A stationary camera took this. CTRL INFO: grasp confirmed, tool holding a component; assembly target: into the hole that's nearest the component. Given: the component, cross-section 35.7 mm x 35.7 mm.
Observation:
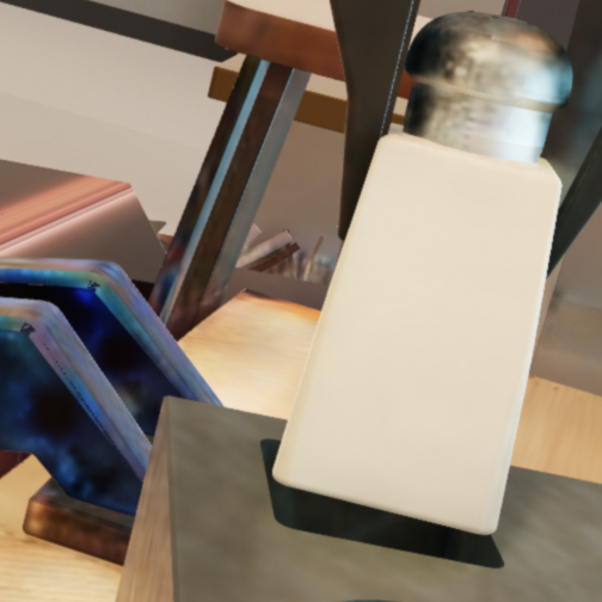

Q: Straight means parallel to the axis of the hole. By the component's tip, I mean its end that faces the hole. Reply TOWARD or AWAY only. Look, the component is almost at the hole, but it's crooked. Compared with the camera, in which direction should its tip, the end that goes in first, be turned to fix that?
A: AWAY
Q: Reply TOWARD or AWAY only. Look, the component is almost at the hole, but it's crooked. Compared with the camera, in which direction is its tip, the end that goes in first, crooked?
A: TOWARD
